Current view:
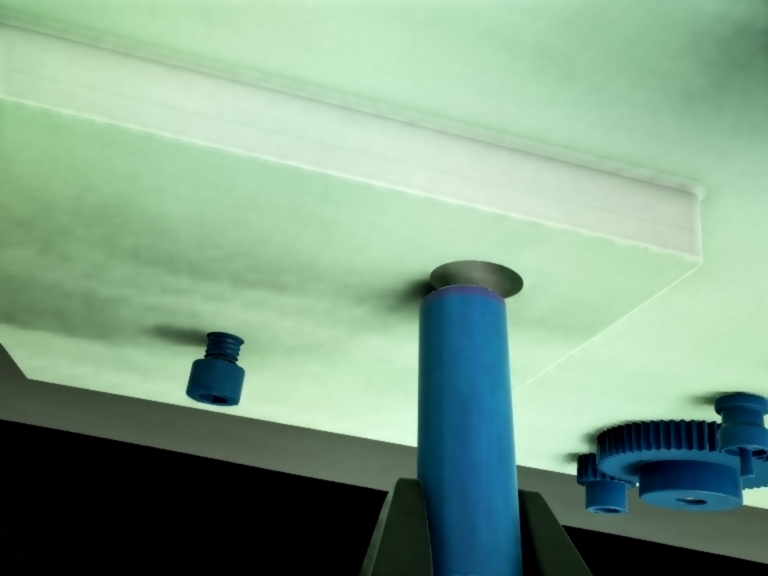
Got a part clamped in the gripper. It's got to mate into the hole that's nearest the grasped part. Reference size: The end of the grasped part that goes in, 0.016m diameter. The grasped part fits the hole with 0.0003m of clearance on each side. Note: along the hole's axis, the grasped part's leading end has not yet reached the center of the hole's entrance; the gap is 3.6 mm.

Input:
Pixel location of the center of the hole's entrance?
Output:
(475, 282)

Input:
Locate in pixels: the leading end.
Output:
(462, 306)

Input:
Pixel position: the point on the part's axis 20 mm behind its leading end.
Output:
(464, 407)

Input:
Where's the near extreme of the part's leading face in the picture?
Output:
(463, 282)

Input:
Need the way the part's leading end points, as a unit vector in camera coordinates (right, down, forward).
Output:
[0.04, -0.85, 0.53]

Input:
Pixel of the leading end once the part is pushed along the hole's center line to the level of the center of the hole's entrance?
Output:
(463, 288)

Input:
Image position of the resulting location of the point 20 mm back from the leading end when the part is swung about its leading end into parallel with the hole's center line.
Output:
(453, 411)

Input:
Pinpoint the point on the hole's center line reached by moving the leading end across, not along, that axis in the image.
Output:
(474, 300)

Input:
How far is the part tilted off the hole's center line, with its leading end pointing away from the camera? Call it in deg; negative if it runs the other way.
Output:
7.0

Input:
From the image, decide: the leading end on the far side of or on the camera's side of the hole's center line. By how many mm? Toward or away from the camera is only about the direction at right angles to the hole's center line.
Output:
3.1 mm to the far side

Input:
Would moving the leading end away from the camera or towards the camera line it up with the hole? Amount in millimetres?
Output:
3.1 mm towards
